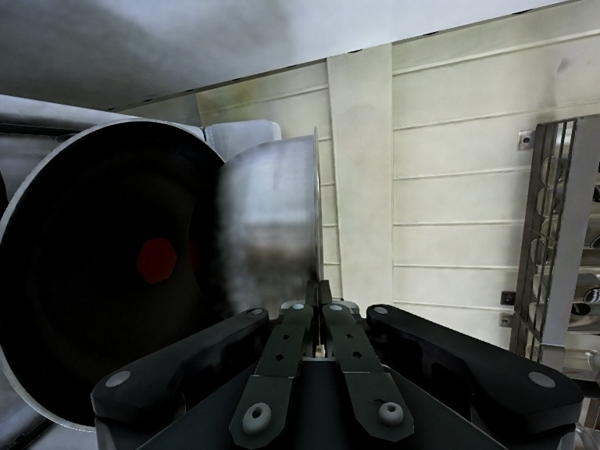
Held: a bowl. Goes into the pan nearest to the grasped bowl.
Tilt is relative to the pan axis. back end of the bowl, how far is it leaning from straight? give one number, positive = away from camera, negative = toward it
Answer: +12°

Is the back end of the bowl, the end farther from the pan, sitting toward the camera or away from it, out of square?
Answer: Away from it

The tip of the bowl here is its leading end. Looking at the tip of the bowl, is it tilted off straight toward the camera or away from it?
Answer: Toward

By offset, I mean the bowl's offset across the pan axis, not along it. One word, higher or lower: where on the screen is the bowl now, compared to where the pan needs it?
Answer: higher

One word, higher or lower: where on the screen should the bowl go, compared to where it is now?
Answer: lower

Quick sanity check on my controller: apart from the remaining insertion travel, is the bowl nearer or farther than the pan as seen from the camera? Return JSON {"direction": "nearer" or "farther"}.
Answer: {"direction": "farther"}

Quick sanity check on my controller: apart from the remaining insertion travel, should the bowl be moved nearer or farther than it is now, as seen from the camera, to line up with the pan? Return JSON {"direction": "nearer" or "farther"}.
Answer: {"direction": "nearer"}
